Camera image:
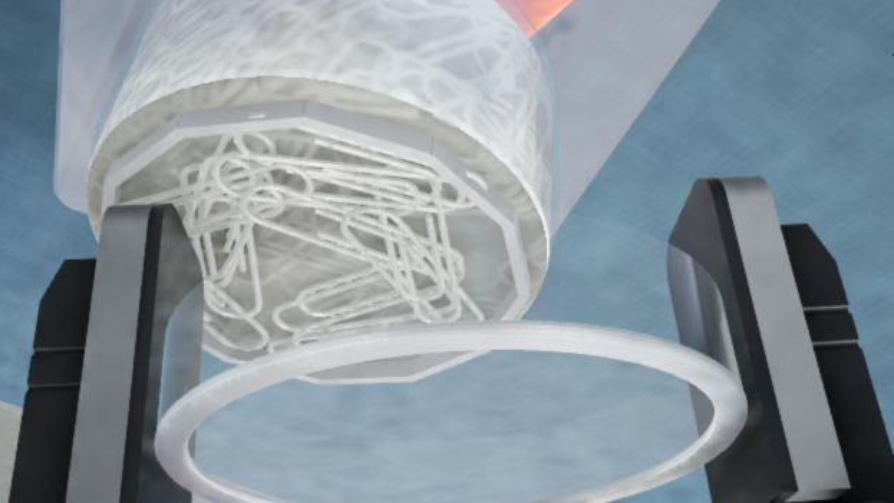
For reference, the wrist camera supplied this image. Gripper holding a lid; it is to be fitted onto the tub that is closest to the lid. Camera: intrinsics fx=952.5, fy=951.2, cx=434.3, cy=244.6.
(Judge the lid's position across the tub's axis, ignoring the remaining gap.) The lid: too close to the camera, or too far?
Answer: Too close
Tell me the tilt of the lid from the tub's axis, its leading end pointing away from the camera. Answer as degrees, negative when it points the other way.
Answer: -8
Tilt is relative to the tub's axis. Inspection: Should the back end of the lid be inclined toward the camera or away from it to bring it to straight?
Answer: The back end should be inclined 8° toward the camera.
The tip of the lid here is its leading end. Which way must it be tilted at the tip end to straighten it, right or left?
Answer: right
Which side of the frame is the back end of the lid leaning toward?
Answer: Right
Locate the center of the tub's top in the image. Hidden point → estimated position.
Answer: (313, 274)
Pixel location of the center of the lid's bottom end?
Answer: (445, 353)
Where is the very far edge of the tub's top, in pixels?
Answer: (306, 383)
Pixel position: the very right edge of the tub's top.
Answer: (526, 306)
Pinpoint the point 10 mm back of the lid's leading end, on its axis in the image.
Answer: (451, 438)
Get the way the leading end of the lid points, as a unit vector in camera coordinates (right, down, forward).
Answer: [-0.06, -0.86, 0.50]
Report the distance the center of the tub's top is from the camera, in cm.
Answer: 12.1 cm
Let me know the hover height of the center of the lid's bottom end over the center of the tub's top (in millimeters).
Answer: 13 mm
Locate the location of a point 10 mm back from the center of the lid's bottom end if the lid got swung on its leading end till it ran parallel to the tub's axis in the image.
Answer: (438, 432)
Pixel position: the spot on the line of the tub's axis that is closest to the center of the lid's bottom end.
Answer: (294, 363)
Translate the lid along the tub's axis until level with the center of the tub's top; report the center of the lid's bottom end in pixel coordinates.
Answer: (454, 261)
